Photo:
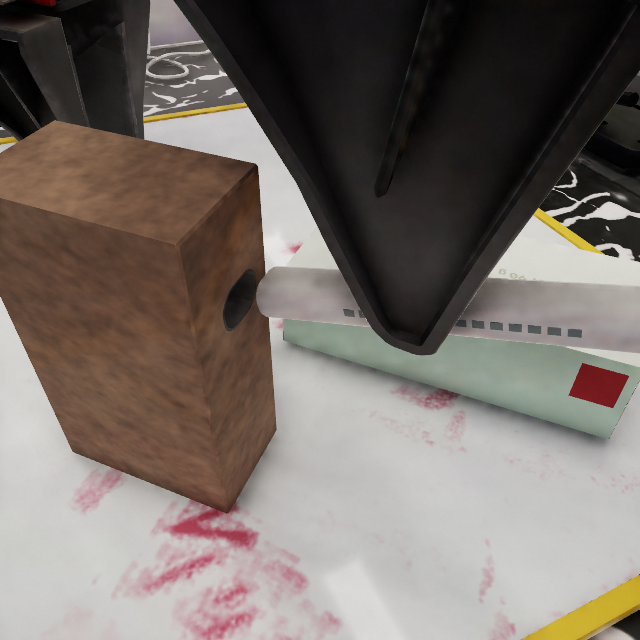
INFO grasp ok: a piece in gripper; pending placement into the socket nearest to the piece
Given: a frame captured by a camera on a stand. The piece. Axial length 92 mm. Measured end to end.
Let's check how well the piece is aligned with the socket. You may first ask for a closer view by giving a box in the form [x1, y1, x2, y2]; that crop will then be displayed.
[190, 190, 390, 390]
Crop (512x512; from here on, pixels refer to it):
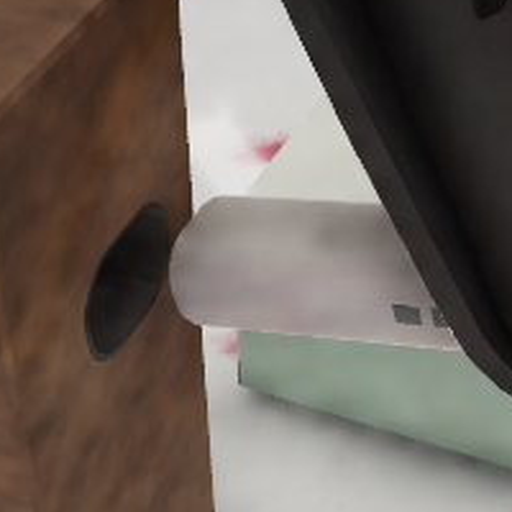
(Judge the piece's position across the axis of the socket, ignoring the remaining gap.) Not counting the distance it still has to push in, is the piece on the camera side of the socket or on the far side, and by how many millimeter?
On the far side, 9 mm.
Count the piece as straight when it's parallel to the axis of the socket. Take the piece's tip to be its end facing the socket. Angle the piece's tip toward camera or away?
toward
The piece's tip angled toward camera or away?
away
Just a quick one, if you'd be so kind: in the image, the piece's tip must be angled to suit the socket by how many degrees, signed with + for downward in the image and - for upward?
-10°
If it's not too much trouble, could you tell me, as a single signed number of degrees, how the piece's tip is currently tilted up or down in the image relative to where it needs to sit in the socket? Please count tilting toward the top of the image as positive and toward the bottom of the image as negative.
-10°
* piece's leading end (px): (200, 258)
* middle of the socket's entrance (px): (128, 281)
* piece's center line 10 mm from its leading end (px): (294, 265)
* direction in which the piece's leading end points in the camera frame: [-0.90, -0.09, 0.43]
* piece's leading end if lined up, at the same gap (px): (153, 288)
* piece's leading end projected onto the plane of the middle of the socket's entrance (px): (176, 252)
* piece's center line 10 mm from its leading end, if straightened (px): (297, 285)
